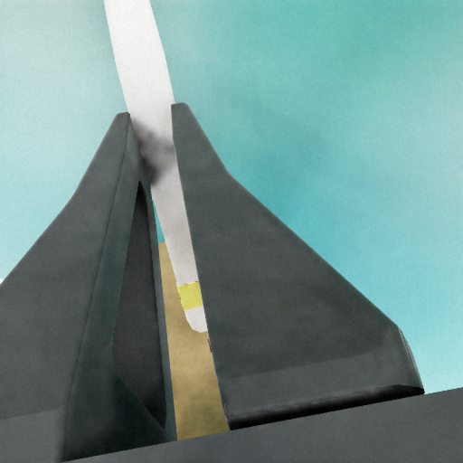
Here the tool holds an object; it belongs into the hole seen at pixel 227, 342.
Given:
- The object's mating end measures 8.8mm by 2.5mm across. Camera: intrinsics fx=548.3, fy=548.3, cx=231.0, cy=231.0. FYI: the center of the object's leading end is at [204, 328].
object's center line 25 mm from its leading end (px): [187, 262]
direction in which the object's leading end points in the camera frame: [0.14, 0.79, 0.60]
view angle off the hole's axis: 39°
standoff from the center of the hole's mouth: 2 mm
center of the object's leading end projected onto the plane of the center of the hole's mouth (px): [205, 332]
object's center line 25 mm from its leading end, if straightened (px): [186, 266]
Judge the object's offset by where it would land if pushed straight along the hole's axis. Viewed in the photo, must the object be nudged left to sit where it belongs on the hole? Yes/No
No
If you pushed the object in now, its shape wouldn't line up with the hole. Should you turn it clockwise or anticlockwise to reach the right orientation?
Turn it clockwise.
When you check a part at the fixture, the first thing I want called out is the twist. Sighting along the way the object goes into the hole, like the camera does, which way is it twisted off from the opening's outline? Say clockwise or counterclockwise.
counterclockwise
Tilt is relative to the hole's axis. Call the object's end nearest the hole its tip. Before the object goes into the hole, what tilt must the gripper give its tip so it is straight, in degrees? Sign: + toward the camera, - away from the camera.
-3°
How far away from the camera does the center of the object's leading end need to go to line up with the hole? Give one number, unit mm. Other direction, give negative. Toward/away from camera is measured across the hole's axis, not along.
-5
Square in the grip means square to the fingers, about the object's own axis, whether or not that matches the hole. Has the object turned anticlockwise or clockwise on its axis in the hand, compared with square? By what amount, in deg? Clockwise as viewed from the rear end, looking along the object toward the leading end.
6° anticlockwise
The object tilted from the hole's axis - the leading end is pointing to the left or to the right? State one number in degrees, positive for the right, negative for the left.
-1
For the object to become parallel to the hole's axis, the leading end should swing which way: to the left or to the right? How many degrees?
1° right
